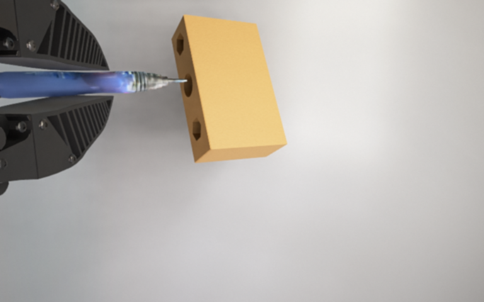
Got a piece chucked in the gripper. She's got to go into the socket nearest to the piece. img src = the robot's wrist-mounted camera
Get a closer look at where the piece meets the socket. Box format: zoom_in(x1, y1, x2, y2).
zoom_in(90, 0, 230, 140)
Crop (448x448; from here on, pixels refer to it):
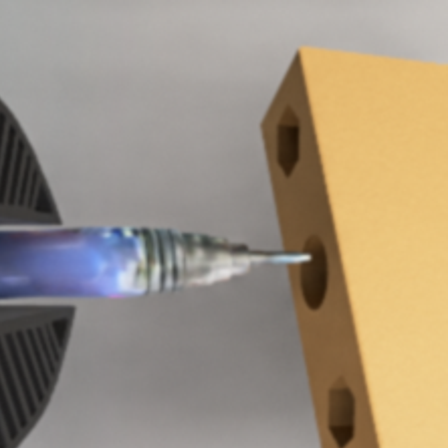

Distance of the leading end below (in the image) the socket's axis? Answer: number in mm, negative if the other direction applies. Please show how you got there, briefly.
Leading end at [310, 256], socket at [313, 272]
Gap along the axis ≈ 3.4 mm
Pushed straight in, it lands at [329, 257]
Its miss has a component of 15.5 px toward the top of the picture
Scale that way ≈ 5.76 px/mm
Offset = 15.5 / 5.76 = 2.7 mm
Final answer: -2.7

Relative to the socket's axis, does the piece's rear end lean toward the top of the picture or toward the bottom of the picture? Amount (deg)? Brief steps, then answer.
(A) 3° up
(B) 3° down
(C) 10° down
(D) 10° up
Leading end at [310, 256]
30 mm back along its center line: [130, 261]
If it were straight, that would be at [132, 251]
The difference has a component of 10.4 px toward the bottom of the picture
At about 6.35 px/mm, that's 10.4 / 6.35 = 1.6 mm
Its rear end leans asin(1.6 / 30) = 3° that way, so its leading end points toward the top of the picture
Final answer: B

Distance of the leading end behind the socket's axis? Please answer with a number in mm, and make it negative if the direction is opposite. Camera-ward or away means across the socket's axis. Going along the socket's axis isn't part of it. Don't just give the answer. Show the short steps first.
Leading end at [310, 256], socket at [313, 272]
Gap along the axis ≈ 3.4 mm
Pushed straight in, it lands at [329, 257]
Its miss has a component of 15.4 px toward the viewer
Scale that way ≈ 2.13 px/mm
Offset = 15.4 / 2.13 = 7.2 mm
Final answer: -7.2

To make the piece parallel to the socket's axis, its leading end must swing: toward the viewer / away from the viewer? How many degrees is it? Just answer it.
5° away

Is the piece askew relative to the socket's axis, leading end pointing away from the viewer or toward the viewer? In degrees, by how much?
5° toward

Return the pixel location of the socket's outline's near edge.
[328, 273]

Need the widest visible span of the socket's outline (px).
76

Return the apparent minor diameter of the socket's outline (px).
28

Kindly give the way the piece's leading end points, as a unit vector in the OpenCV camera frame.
[0.91, -0.11, 0.41]

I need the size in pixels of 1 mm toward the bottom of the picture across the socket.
5.7

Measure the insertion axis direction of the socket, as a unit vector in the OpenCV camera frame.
[0.87, -0.07, 0.49]
